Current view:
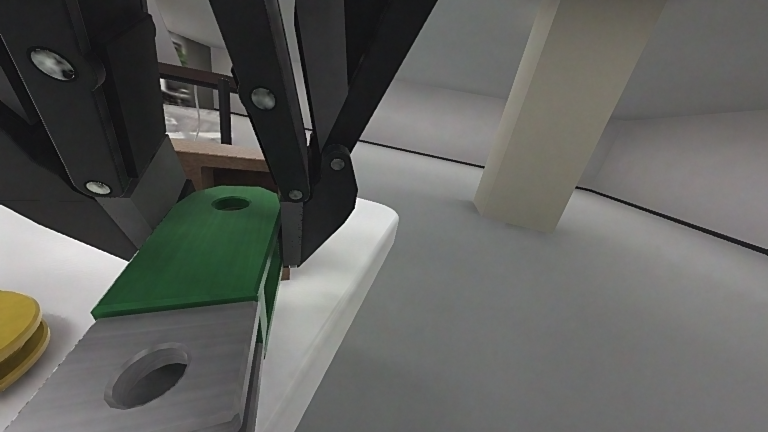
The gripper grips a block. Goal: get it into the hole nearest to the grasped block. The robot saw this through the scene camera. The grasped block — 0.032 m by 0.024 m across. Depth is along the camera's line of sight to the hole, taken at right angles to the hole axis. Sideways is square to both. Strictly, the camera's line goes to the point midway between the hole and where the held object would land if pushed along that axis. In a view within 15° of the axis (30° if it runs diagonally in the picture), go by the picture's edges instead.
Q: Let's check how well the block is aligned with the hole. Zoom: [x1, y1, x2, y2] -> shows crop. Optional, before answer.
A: [0, 2, 430, 432]
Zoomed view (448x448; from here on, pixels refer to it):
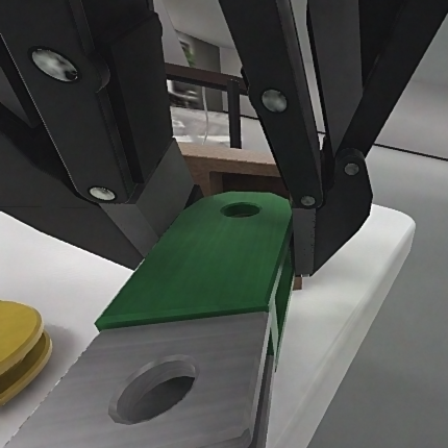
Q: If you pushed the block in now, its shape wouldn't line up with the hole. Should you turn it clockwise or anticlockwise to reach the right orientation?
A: Turn it clockwise.
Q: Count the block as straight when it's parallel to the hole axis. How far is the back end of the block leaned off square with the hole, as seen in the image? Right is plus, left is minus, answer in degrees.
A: -3°
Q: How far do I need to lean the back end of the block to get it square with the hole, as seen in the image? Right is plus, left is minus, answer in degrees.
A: 3°
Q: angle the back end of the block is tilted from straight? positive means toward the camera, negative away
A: -6°
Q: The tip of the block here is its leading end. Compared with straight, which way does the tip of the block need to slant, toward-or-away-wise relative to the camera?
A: Away from the camera
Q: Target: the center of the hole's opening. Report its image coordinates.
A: x=253, y=200
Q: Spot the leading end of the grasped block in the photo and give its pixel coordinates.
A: x=254, y=219
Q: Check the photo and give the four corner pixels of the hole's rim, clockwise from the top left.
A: x=208, y=170, x=291, y=177, x=290, y=224, x=213, y=223
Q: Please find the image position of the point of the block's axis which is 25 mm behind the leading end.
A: x=240, y=255
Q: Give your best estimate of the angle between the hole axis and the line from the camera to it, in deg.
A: 20
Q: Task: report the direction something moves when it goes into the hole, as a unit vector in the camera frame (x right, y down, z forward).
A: [-0.39, -0.40, 0.83]
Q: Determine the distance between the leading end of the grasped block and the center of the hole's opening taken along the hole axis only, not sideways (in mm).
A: 24.5
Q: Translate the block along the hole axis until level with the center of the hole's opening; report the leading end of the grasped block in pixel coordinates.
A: x=259, y=199
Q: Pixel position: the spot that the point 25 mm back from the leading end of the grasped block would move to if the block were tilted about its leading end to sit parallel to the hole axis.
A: x=247, y=249
